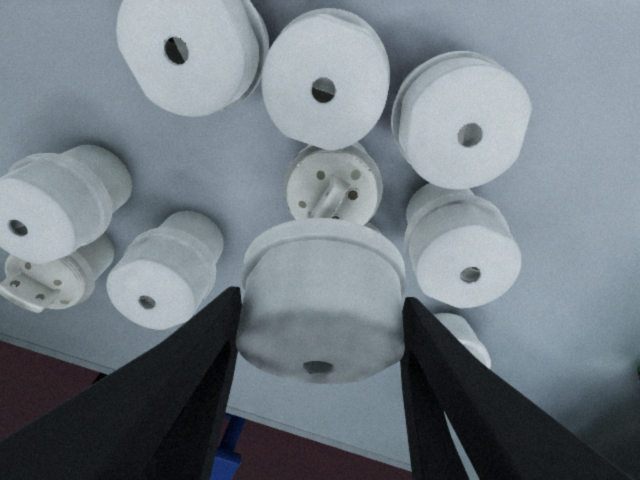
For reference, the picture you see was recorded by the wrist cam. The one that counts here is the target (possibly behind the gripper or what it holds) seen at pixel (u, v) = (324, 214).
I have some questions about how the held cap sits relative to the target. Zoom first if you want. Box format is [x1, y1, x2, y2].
[220, 120, 520, 420]
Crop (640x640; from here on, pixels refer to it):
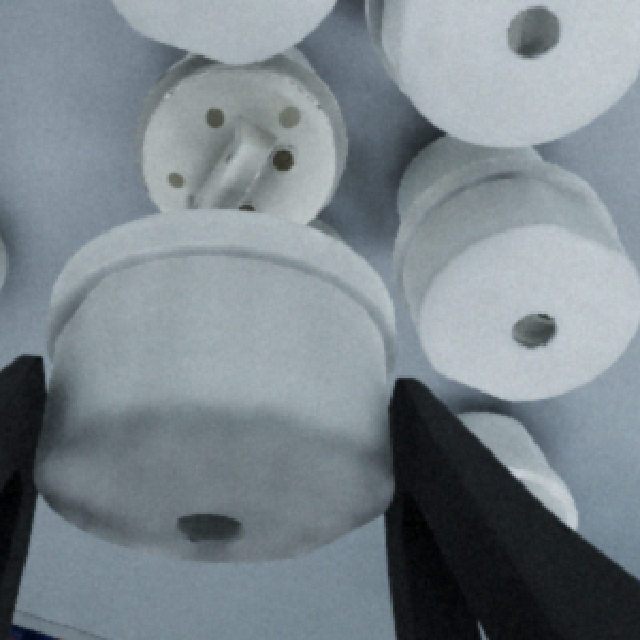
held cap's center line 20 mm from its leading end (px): (214, 447)
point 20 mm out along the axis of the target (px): (215, 251)
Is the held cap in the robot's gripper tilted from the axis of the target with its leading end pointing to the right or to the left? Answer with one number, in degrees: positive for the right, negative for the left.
-2.7
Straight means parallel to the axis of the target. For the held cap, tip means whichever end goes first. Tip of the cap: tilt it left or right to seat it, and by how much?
Right by 2.7°
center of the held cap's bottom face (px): (221, 326)
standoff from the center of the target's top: 45.3 mm
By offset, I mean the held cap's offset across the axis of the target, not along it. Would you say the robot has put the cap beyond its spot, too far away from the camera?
No
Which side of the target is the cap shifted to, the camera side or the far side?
The camera side, 2.1 mm.
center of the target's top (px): (222, 201)
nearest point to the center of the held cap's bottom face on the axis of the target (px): (203, 335)
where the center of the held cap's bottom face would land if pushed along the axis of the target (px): (236, 193)
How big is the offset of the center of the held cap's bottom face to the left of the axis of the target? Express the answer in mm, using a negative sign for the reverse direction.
-2.4
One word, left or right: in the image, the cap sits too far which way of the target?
right
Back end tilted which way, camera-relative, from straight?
Away from the camera.
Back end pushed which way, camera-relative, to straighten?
Toward the camera.
